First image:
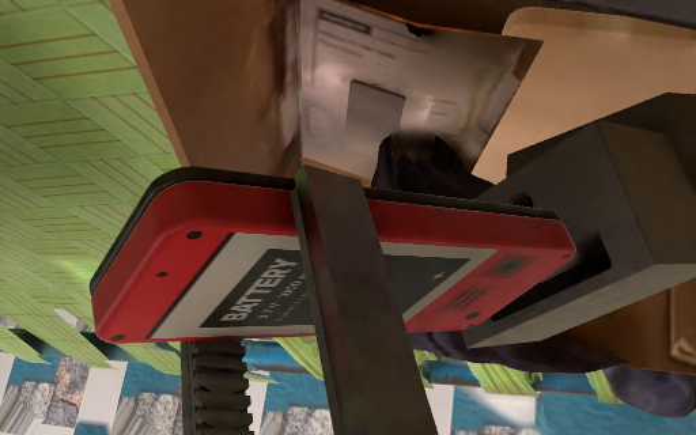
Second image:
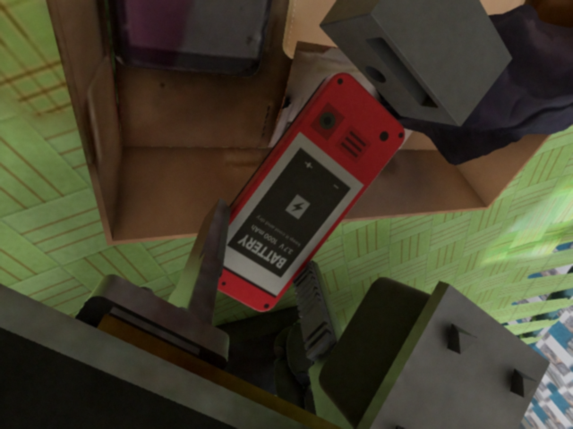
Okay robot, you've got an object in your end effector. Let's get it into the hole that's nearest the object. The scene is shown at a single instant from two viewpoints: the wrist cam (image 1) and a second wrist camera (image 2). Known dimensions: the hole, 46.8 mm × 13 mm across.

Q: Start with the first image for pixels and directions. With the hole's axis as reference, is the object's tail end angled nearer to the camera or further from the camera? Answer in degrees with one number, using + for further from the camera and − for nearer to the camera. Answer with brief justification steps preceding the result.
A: Leading end at (516, 274)
50 mm back along its center line: (379, 270)
If it were straight, that would be at (379, 276)
The difference has a component of 0.1 px nearer to the camera
At about 2.75 px/mm, that's 0.1 / 2.75 = 0.0 mm
Its tail end leans asin(0.0 / 50) = 0° that way
=> 0
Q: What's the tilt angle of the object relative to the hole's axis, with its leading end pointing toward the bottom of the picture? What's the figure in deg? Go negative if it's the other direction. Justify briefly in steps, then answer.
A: Leading end at (516, 274)
50 mm back along its center line: (379, 270)
If it were straight, that would be at (379, 276)
The difference has a component of 6.6 px toward the top of the picture
At about 4.26 px/mm, that's 6.6 / 4.26 = 1.5 mm
Its tail end leans asin(1.5 / 50) = 2° that way, so its leading end points toward the bottom of the picture
=> 2
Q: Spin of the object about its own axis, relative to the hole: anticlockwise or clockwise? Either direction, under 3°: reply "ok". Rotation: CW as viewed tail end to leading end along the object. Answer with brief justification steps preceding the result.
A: Across its leading end, its midline runs from (508, 255) to (525, 293)
Matched to the hole, that would run from (510, 254) to (523, 295)
So it's rolled about 8° anticlockwise
=> anticlockwise
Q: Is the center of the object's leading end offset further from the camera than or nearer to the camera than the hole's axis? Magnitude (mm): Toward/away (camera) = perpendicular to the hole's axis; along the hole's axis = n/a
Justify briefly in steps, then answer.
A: The first image: leading end at (516, 274), hole at (540, 277)
The second image: leading end at (372, 100), hole at (403, 75)
Let g be the gap along the axis, d the offset away from the first image's camera, and s the offset downward in the first image
s ≈ -0.8 mm
In the first image it looks 6.4 mm out along the axis: 0.6 g + 0.8 d = 6.4
In the second image it looks 15.6 mm out along the axis: 0.92 g + 0.31 d - 0.23 s = 15.6
Solving: g = 18.8 mm, d = -6.1 mm
=> 6.1 mm nearer
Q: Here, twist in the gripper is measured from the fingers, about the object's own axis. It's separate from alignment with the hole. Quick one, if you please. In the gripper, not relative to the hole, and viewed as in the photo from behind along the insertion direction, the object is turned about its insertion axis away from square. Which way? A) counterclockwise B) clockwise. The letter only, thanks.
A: B
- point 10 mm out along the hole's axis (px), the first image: (519, 277)
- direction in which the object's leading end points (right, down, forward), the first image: [0.79, 0.07, 0.61]
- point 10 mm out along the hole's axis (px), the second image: (390, 93)
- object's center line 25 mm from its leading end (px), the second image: (338, 145)
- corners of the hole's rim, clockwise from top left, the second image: (364, 39), (382, 36), (439, 108), (420, 105)
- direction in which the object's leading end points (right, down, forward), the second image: [0.60, -0.79, -0.10]
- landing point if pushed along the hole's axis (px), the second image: (398, 66)
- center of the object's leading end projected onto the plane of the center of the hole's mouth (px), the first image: (557, 273)
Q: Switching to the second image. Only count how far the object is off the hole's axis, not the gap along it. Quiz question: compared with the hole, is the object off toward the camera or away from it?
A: Toward it
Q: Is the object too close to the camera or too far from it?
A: Too close
